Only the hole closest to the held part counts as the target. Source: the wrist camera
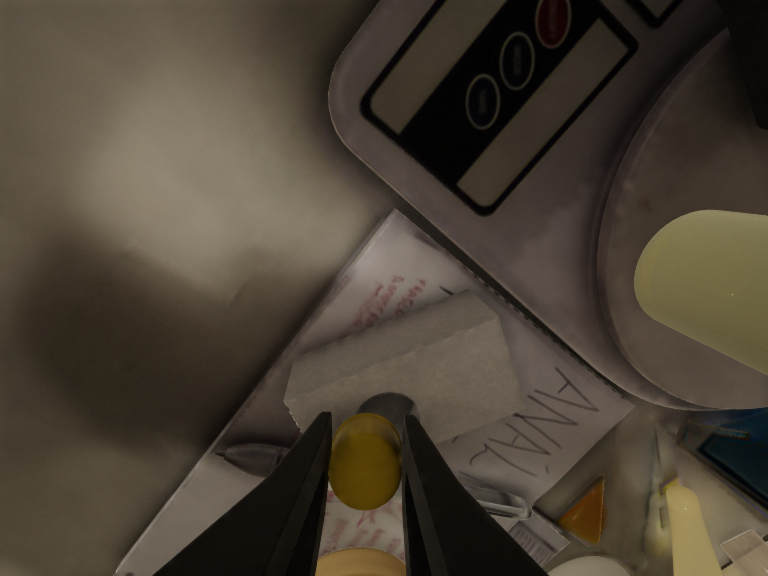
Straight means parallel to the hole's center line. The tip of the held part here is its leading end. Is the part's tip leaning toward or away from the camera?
It's leaning away from the camera.
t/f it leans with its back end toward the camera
true
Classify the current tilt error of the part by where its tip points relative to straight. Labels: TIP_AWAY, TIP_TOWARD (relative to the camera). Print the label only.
TIP_AWAY
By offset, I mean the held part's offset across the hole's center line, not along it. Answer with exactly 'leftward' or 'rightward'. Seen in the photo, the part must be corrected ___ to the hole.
rightward
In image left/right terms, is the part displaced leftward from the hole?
Yes
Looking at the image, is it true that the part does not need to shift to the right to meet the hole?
No
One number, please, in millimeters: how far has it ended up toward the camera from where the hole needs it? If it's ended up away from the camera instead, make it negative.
+1.8 mm
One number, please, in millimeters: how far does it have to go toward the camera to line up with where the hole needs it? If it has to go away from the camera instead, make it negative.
-1.8 mm
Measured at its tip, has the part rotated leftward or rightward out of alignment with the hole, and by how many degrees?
Rightward, 2°
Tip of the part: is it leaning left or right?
Right.
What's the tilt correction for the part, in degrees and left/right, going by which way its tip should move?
2° left
